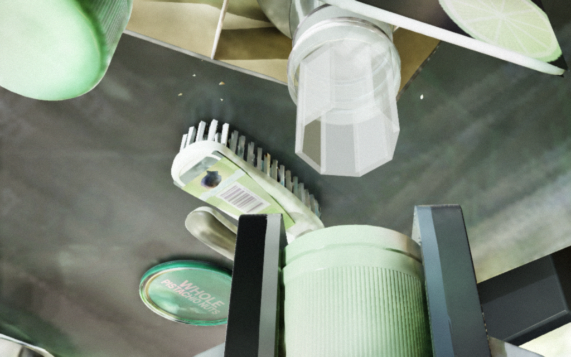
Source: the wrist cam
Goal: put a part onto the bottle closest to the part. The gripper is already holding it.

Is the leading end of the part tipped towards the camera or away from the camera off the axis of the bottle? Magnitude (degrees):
towards, 6 degrees
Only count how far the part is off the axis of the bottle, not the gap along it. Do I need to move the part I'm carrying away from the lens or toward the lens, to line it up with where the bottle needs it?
I need to move it toward the lens.
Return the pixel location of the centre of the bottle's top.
(346, 141)
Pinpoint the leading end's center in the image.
(351, 262)
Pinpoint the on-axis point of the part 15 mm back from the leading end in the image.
(355, 347)
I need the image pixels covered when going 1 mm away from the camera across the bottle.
3.7
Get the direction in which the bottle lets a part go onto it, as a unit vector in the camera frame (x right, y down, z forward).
[0.04, -0.74, 0.68]
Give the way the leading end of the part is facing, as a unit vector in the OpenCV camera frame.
[0.02, -0.80, 0.60]
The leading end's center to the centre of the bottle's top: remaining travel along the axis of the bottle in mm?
24.4 mm
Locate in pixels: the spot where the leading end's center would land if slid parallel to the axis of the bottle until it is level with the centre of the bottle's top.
(347, 160)
